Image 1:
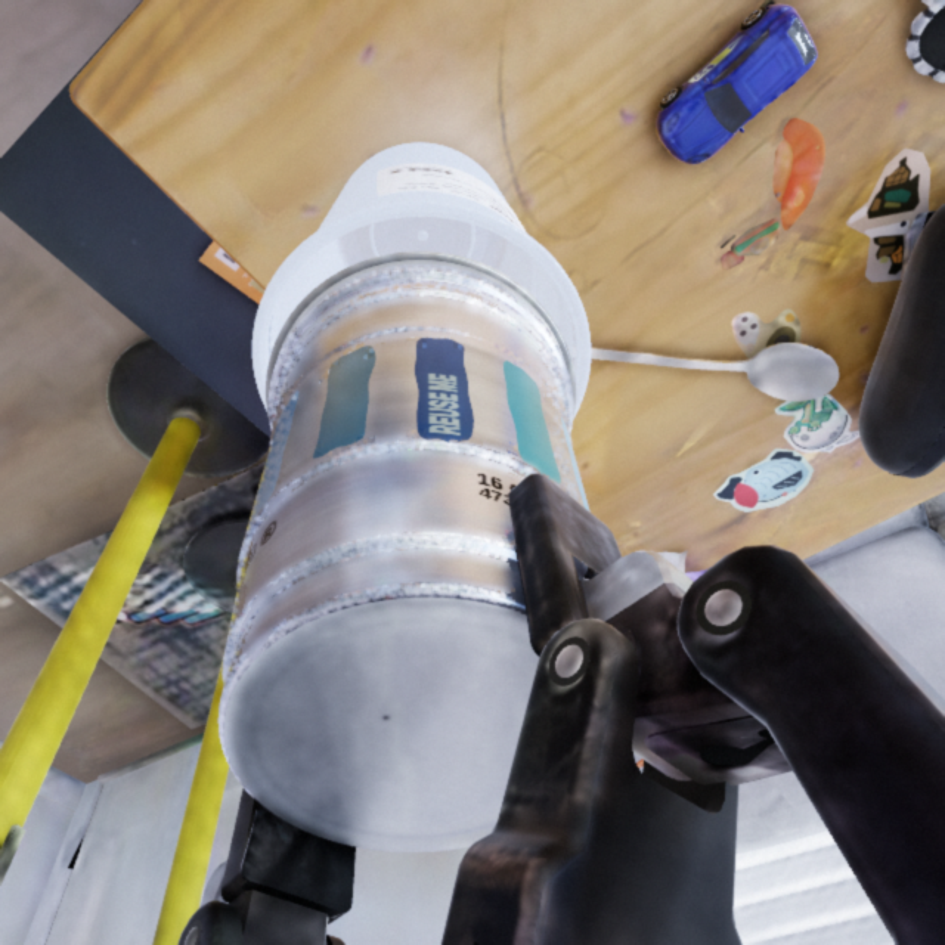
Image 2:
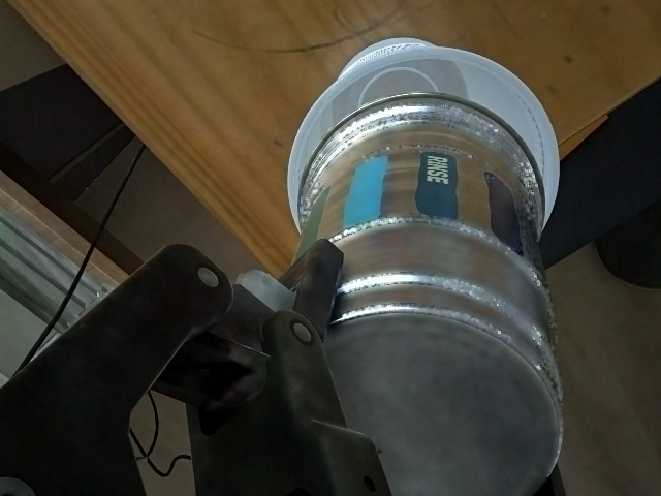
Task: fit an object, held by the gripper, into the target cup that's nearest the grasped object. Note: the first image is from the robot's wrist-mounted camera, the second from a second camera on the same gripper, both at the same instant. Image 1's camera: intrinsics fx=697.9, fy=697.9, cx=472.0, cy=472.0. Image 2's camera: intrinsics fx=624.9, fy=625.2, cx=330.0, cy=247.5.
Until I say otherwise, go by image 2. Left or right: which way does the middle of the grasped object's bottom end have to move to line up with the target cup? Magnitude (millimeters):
Right, 4 mm

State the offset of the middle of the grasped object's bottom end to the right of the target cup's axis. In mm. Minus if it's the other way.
-4

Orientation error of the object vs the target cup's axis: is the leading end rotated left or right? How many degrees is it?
Right, 6°
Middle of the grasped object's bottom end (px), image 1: (423, 405)
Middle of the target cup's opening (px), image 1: (424, 374)
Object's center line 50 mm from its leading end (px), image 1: (422, 494)
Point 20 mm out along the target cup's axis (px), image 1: (424, 405)
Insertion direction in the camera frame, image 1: [-0.06, -0.62, 0.78]
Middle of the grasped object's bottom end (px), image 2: (417, 213)
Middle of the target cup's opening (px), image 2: (422, 187)
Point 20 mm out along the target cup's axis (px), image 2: (427, 205)
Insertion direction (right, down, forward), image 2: [0.03, -0.44, 0.90]
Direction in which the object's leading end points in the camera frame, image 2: [0.14, -0.45, 0.88]
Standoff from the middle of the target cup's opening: 27 mm
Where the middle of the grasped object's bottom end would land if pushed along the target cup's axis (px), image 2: (411, 188)
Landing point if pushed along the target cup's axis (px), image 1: (422, 363)
